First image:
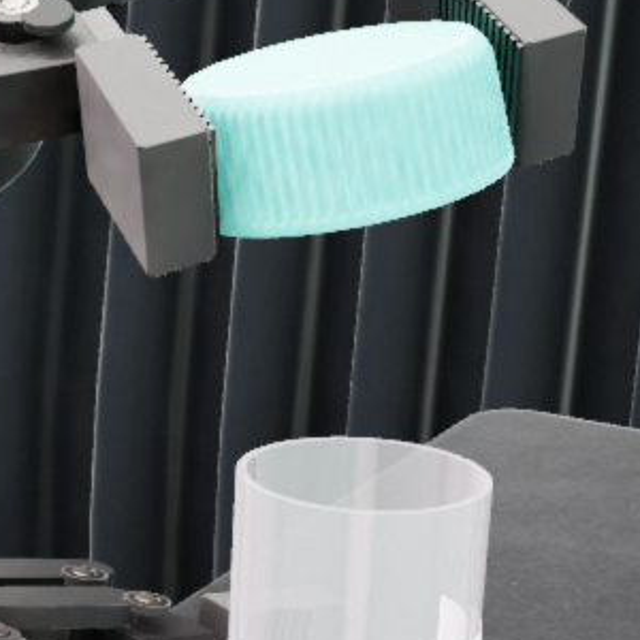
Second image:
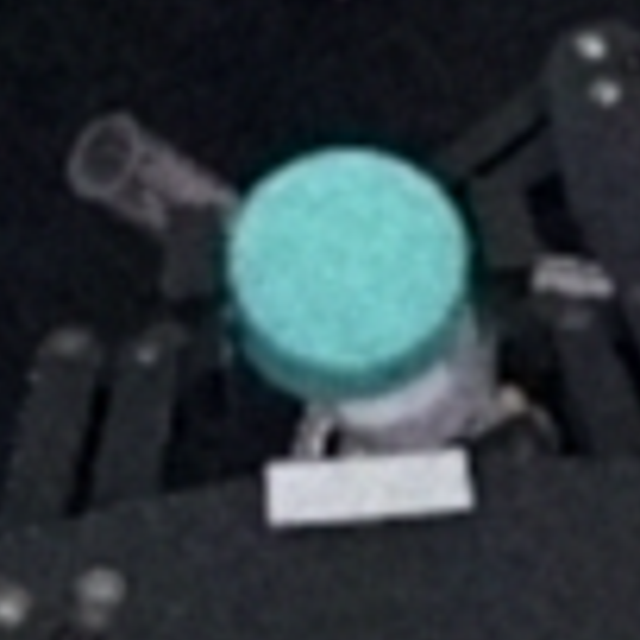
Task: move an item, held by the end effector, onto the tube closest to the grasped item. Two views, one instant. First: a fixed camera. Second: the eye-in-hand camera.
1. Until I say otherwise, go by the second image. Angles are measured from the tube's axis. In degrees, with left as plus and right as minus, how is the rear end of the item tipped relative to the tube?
-14.5°

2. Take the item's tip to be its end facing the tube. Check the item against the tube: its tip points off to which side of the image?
Left

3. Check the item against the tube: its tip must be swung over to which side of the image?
Right

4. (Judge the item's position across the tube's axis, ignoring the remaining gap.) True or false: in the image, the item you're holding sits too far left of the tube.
False

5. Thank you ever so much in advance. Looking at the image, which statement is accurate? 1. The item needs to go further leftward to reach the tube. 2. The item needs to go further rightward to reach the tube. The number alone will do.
1

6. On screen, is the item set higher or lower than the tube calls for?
lower

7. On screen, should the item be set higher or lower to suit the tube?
higher
